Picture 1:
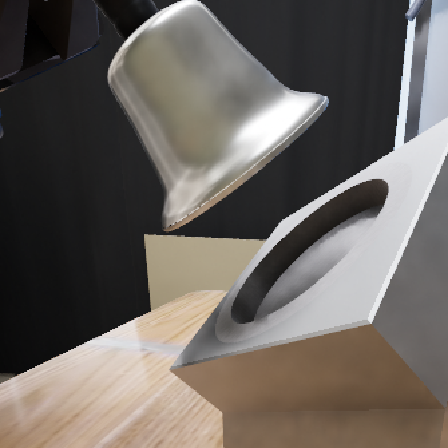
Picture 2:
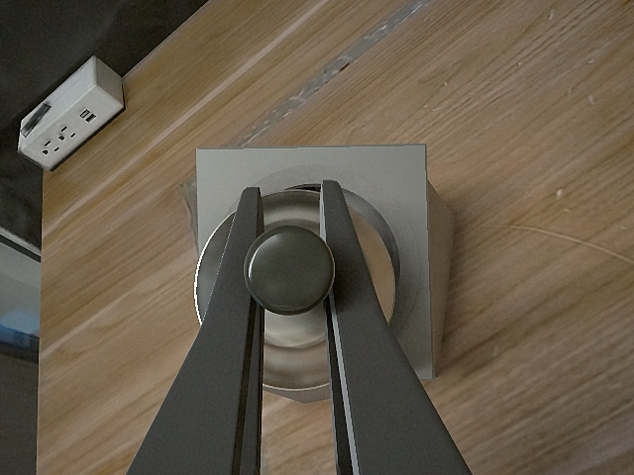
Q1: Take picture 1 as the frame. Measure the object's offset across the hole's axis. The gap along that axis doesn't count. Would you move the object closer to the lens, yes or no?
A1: Yes
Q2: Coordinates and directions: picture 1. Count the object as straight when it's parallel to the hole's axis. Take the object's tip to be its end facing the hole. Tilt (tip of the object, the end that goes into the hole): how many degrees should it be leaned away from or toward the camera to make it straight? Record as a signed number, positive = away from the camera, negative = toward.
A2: -3°
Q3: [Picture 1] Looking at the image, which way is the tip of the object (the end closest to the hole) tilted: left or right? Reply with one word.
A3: left
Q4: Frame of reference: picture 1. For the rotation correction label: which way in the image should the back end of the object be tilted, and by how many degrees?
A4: Left, 5°
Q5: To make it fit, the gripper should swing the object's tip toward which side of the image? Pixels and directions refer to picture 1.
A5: Right
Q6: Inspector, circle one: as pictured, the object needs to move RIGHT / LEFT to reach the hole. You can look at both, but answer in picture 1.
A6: Left
